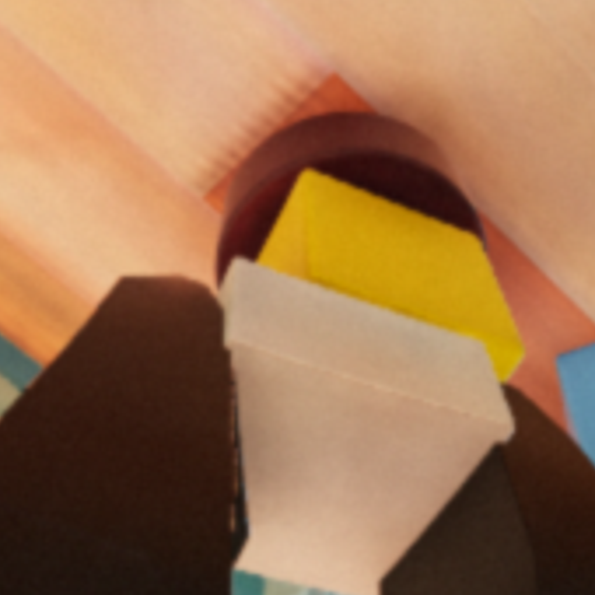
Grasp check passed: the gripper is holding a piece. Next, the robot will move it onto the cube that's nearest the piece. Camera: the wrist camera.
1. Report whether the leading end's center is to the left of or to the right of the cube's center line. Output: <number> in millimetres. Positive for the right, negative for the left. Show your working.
Leading end at [308, 400], cube at [368, 406]
Gap along the axis ≈ 5.1 mm
Pushed straight on, it lands at [307, 371]
Its miss has a component of 57.4 px to the left
Scale that way ≈ 8.71 px/mm
Offset = 57.4 / 8.71 = 6.6 mm
Final answer: -6.6
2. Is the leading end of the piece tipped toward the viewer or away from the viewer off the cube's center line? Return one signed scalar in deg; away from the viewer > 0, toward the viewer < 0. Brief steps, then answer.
Leading end at [308, 400]
10 mm back along its center line: [312, 464]
If it were straight, that would be at [310, 465]
The difference has a component of 1.1 px toward the viewer
At about 6.95 px/mm, that's 1.1 / 6.95 = 0.2 mm
Its back end leans asin(0.2 / 10) = 1° that way, so its leading end points away from the viewer
Final answer: 1
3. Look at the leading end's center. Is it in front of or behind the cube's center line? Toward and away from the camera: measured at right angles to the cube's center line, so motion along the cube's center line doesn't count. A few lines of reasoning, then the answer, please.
Leading end at [308, 400], cube at [368, 406]
Gap along the axis ≈ 5.1 mm
Pushed straight on, it lands at [307, 371]
Its miss has a component of 39.8 px toward the viewer
Scale that way ≈ 6.5 px/mm
Offset = 39.8 / 6.5 = 6.1 mm
Final answer: In front
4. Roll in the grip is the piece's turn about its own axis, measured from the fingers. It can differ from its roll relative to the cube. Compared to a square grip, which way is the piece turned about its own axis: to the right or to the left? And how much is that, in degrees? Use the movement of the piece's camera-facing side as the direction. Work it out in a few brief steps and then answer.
Across its leading end, its midline runs from [184, 359] to [422, 434]
Square in the fingers, that would run from [185, 357] to [421, 436]
So it's rolled about 1° to the left
Final answer: 1° left
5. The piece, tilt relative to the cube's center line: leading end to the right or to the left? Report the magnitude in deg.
1° left
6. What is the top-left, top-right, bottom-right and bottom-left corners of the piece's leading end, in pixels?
[235, 252], [485, 340], [366, 512], [143, 447]
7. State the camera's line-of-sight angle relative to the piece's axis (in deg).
40
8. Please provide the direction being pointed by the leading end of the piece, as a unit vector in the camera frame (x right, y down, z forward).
[-0.02, -0.31, 0.95]
